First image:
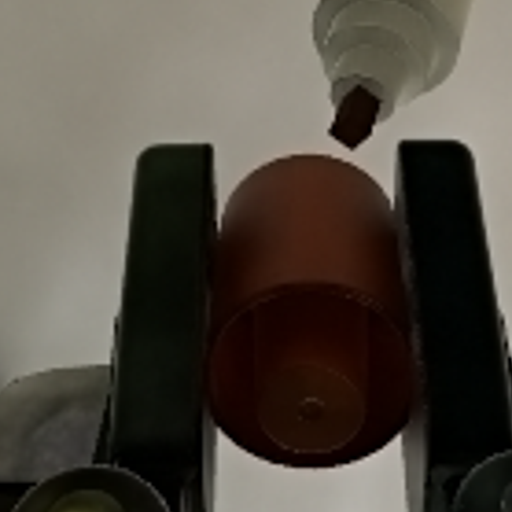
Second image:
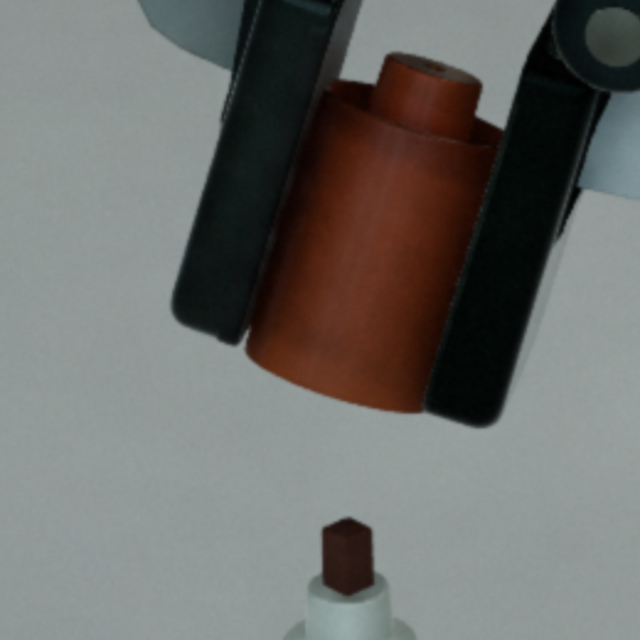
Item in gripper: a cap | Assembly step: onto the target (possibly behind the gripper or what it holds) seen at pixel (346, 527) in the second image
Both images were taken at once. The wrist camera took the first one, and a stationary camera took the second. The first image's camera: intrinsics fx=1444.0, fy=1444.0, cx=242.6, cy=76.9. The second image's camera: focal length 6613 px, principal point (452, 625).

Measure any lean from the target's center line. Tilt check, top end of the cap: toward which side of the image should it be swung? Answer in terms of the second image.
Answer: Left

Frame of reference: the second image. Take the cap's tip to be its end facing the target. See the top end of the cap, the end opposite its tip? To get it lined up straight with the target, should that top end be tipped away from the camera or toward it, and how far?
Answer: Toward the camera, 14 degrees.

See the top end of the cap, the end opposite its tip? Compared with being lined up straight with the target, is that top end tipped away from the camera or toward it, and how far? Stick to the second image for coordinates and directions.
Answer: Away from the camera, 14 degrees.

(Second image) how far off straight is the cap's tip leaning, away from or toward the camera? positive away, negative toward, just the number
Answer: -14°
